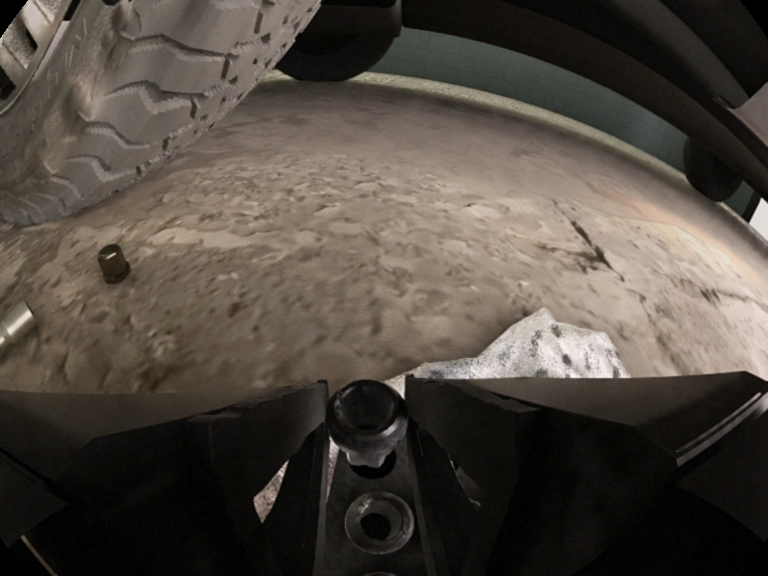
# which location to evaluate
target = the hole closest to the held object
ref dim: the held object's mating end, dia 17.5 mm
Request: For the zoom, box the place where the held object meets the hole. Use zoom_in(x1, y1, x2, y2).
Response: zoom_in(280, 400, 430, 550)
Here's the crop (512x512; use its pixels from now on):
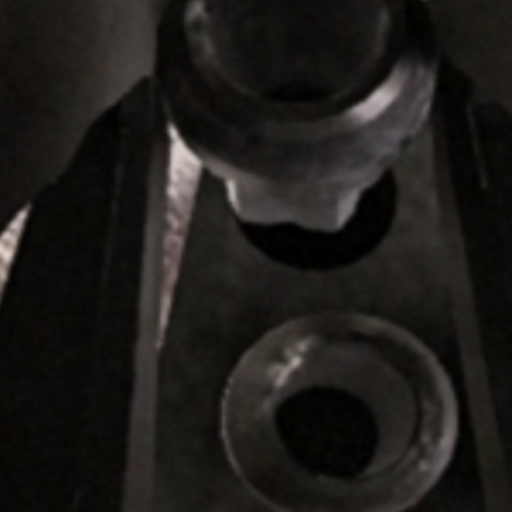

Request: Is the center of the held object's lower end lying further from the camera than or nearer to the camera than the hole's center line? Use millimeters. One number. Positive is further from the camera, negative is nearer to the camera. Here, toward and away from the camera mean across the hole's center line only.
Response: -2.9

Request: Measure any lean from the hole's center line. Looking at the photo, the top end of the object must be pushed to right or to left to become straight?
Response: right

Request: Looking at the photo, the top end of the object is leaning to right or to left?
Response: left

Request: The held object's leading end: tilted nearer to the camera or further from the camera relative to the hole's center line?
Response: Further

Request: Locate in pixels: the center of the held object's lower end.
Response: (298, 153)

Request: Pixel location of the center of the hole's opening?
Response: (314, 193)

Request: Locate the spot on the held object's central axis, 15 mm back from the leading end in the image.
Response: (297, 93)

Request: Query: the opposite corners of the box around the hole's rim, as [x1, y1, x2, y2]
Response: [230, 119, 397, 270]

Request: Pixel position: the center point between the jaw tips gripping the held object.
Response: (294, 1)

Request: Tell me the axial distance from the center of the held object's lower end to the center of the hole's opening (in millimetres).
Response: 18.9 mm

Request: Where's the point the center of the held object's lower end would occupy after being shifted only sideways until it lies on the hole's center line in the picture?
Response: (330, 132)

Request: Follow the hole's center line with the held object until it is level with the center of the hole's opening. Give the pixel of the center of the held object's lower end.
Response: (286, 211)

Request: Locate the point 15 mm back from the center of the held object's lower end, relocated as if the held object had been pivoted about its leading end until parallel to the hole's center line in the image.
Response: (311, 91)
